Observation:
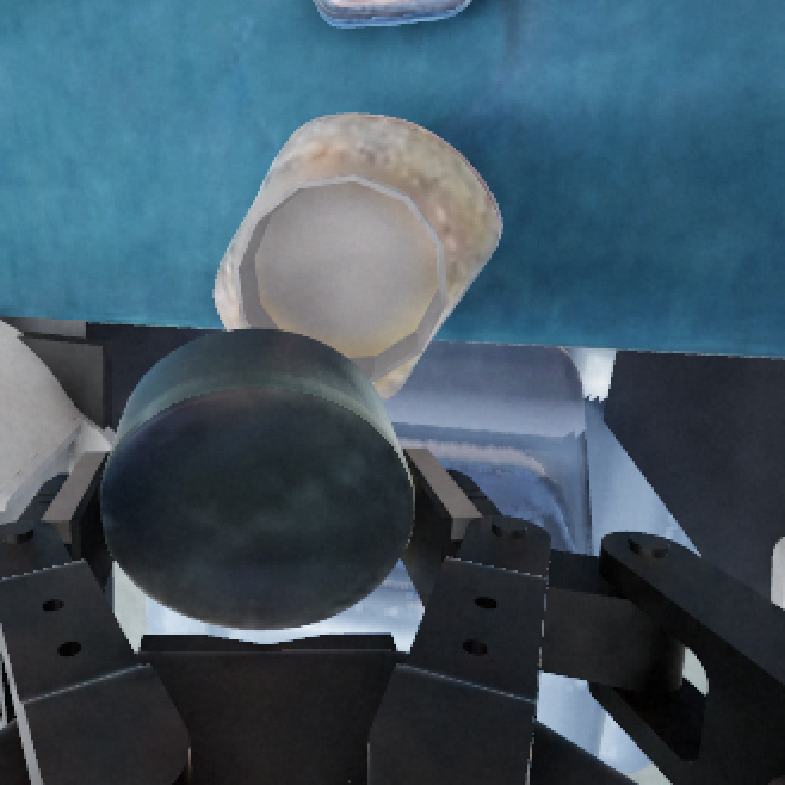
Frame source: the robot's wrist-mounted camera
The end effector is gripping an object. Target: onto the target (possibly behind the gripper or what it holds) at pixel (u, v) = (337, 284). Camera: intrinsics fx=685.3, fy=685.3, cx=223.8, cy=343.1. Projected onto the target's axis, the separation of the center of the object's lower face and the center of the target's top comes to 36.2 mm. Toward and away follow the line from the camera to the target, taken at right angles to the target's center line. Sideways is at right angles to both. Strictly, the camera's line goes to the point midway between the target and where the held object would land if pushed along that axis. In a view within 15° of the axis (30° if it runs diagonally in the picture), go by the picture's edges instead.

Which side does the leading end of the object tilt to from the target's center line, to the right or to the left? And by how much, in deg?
Left, 17 degrees

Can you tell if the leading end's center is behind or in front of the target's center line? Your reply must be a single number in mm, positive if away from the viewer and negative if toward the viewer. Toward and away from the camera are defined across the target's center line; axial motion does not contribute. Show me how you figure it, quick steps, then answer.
Leading end at (254, 449), target at (337, 284)
Gap along the axis ≈ 36.2 mm
Pushed straight on, it lands at (282, 396)
Its miss has a component of 124.3 px away from the viewer
Scale that way ≈ 3.61 px/mm
Offset = 124.3 / 3.61 = 34.4 mm
=> 34.4
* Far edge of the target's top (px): (289, 373)
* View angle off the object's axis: 35 degrees
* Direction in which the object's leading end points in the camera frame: [0.02, -0.45, 0.89]
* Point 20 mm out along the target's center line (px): (328, 300)
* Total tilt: 17 degrees
